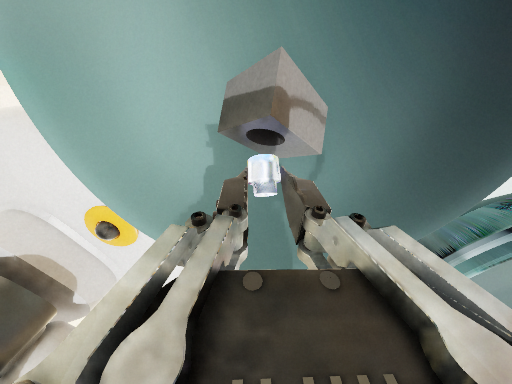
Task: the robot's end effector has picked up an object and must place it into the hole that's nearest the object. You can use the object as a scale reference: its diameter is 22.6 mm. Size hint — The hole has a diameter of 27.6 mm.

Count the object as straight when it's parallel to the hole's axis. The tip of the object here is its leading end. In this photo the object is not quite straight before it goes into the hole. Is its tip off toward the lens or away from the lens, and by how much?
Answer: Away from the lens, 6°
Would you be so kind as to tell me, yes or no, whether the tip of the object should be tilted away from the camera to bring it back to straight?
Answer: No
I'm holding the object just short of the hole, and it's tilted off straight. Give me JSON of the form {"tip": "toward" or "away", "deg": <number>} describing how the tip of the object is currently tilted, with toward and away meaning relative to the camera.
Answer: {"tip": "away", "deg": 6}
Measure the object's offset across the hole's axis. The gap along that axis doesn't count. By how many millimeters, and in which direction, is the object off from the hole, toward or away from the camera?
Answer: 3.1 mm away from the camera
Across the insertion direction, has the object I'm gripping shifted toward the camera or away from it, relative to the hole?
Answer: It has shifted away from the camera.
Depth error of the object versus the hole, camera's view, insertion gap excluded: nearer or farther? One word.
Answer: farther
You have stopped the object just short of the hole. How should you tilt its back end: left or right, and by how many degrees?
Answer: Left, 13°
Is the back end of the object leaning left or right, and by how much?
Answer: Right, 13°
